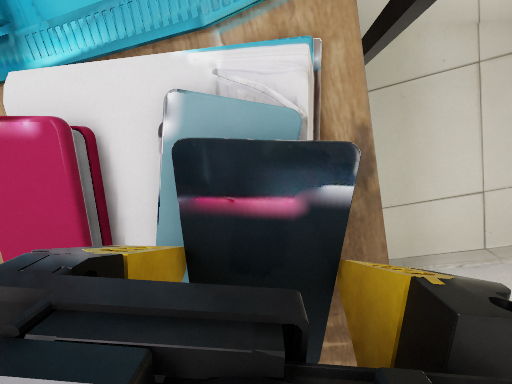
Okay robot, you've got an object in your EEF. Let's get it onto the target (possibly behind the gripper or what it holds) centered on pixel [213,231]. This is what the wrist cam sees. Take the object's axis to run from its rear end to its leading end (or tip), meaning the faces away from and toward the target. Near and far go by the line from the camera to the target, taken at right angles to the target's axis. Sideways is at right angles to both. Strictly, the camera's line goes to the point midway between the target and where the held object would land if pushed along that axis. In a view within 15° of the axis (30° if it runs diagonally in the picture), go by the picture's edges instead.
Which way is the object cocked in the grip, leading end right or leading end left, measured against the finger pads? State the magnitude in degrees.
Can't tell exactly from this view: probably between 13.0° left and 37.0° right. A closer look or another angle would help.
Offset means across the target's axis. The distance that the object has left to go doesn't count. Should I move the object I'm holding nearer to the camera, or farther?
I should move it nearer.
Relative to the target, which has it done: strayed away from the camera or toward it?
away
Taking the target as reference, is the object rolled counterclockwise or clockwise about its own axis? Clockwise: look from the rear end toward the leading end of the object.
counterclockwise
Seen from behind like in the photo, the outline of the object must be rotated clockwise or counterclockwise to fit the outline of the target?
clockwise
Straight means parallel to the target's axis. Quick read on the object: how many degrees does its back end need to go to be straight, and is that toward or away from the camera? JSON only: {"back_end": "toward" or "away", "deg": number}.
{"back_end": "toward", "deg": 6.3}
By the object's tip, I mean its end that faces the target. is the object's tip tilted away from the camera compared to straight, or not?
no
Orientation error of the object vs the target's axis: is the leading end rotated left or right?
left
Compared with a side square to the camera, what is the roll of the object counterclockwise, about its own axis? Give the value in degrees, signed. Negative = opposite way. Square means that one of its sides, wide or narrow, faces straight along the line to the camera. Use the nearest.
1.3
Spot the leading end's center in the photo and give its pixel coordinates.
(260, 275)
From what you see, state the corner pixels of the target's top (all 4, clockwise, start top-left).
(162, 85), (305, 109), (253, 345), (150, 316)
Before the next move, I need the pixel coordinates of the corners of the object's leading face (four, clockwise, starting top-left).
(170, 136), (362, 140), (318, 363), (200, 354)
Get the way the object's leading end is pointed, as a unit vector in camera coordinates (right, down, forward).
[0.06, -0.41, 0.91]
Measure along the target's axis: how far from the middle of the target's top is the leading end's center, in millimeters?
15.8 mm
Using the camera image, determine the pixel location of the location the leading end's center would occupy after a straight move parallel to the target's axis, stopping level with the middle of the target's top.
(264, 260)
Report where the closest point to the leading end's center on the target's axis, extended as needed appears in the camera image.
(204, 243)
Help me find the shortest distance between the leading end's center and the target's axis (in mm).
35.9
